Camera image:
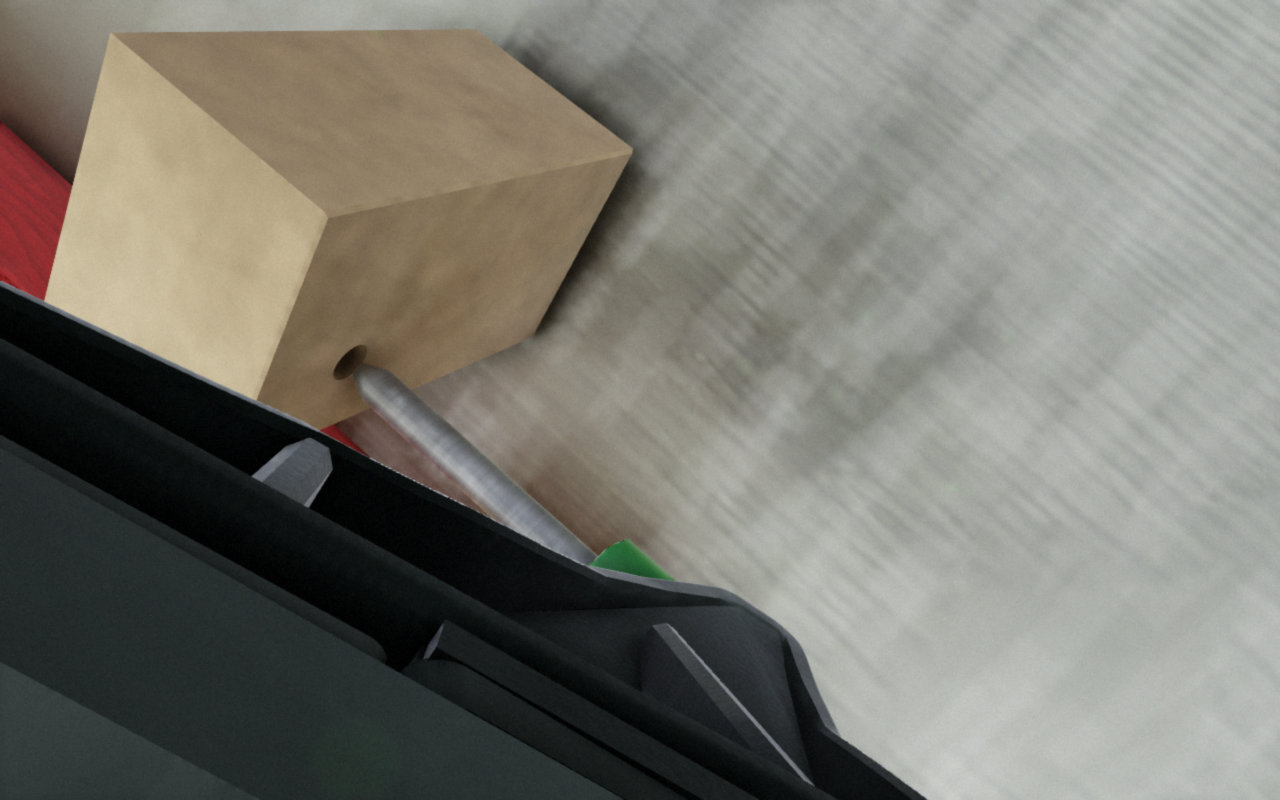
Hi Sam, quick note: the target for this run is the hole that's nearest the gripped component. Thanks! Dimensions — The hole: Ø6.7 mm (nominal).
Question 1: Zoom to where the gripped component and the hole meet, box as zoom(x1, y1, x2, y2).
zoom(270, 310, 490, 530)
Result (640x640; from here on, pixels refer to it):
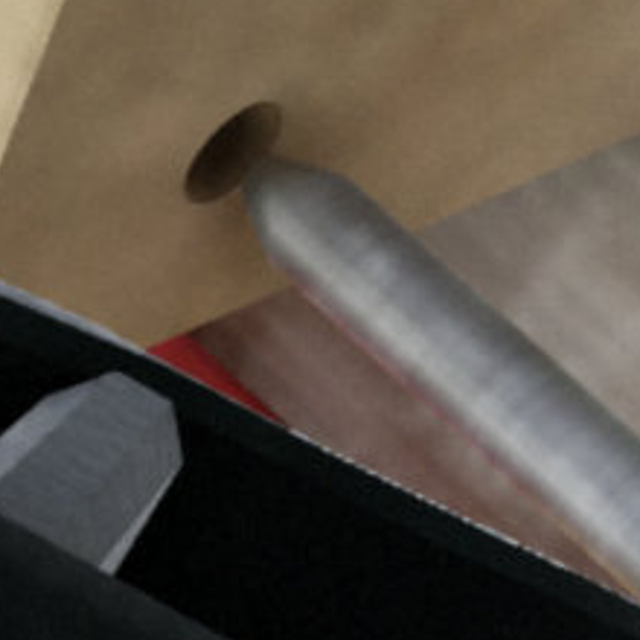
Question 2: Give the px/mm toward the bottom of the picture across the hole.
19.8
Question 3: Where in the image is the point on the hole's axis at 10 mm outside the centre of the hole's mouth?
[373, 274]
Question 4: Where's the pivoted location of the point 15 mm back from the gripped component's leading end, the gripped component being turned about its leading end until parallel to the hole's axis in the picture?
[466, 354]
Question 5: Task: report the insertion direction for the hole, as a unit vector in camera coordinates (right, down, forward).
[-0.76, -0.62, 0.21]
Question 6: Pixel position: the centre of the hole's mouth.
[233, 152]
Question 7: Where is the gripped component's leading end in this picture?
[259, 174]
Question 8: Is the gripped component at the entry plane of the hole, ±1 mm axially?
yes
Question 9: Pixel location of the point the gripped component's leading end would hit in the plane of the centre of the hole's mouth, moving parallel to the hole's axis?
[254, 169]
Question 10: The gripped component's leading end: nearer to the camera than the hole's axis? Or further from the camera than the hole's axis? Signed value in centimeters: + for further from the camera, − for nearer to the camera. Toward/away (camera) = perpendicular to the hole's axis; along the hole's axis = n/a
0.33
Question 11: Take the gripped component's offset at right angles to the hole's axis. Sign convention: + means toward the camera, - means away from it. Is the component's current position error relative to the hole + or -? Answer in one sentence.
The error is -.
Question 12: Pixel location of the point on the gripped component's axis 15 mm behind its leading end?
[457, 353]
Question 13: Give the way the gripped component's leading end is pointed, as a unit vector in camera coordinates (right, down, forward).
[-0.74, -0.61, 0.28]
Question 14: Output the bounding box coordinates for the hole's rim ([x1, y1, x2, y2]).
[184, 101, 282, 203]
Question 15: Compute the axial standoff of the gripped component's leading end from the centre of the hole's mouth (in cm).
0.04
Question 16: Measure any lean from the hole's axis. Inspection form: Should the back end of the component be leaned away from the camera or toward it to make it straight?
The back end should be leaned 4.2° away from the camera.
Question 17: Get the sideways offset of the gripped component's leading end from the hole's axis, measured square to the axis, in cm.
0.33
